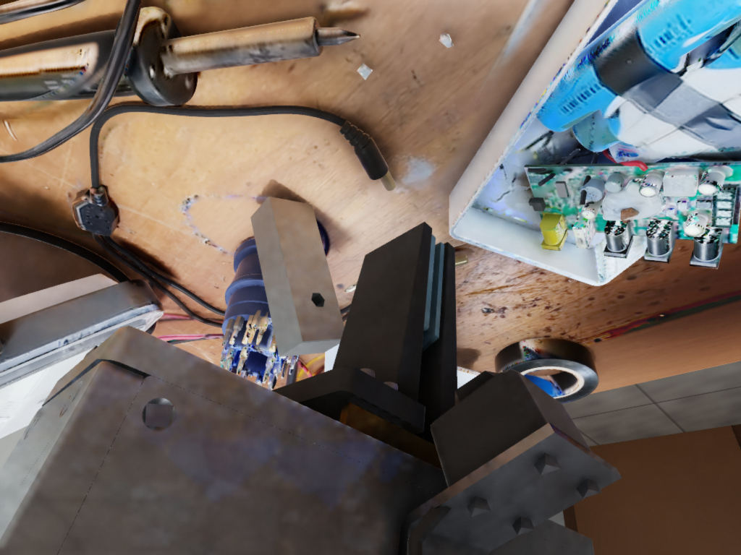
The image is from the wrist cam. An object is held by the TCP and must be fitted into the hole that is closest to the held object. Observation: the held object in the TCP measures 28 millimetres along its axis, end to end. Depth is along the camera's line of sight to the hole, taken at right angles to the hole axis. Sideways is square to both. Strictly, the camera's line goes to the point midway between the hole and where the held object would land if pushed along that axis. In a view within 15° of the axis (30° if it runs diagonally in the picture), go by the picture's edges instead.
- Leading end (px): (345, 291)
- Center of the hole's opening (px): (318, 299)
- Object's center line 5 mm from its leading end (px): (353, 287)
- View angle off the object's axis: 46.6°
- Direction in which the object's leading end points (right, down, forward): [-0.68, 0.35, 0.64]
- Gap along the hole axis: 21 mm
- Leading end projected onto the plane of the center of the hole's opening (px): (317, 310)
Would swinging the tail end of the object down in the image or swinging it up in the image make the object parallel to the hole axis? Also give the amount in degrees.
5.3° up
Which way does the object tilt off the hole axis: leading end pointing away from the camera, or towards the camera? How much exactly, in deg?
0.3° towards
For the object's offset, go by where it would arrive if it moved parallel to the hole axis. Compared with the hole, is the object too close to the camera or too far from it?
Too close
